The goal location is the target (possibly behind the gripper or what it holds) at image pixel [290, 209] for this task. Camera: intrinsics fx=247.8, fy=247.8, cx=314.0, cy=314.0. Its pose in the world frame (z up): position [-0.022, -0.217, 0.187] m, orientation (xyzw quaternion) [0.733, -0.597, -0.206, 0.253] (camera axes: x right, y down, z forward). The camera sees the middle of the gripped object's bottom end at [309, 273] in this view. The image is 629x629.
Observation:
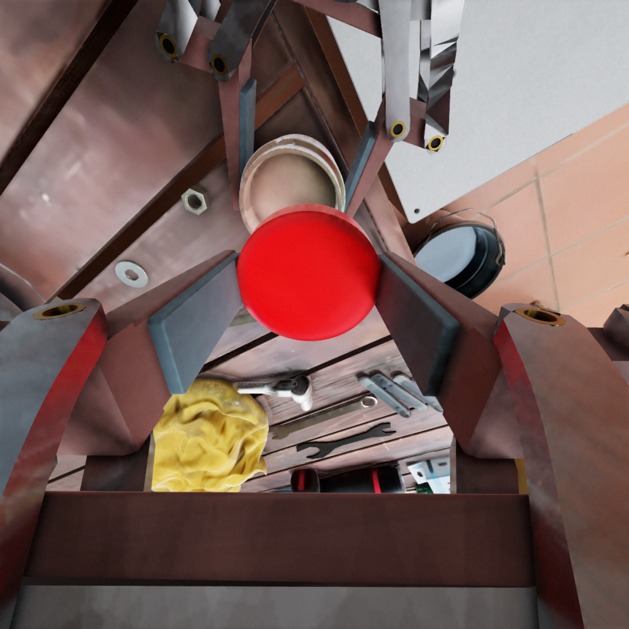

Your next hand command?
Tilt the gripped object's tail end 3 deg away from the camera, pivoting on its leading end. Move the gripped object 12.2 mm left and 15.0 mm towards the camera. Then slide it straight on.
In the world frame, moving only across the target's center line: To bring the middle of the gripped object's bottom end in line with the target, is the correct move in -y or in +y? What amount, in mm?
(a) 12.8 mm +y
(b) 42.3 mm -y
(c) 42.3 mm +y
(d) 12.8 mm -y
a
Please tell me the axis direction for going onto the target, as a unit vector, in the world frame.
[0.00, 0.00, -1.00]
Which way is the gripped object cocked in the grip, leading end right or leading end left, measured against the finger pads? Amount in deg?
0 deg
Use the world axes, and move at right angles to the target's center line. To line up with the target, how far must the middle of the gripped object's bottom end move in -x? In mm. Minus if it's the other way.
-14.5
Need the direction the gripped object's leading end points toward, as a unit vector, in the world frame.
[-0.05, -0.01, -1.00]
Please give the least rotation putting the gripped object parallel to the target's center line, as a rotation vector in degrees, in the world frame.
[1, -3, 0]
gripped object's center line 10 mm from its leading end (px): [309, 284]
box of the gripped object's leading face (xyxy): [243, 203, 375, 324]
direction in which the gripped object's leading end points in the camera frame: [0.01, -0.58, 0.82]
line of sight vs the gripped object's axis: 26 deg
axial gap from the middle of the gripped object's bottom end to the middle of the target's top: 34.5 mm
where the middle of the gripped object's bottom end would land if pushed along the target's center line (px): [310, 242]
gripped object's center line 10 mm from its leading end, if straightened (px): [309, 285]
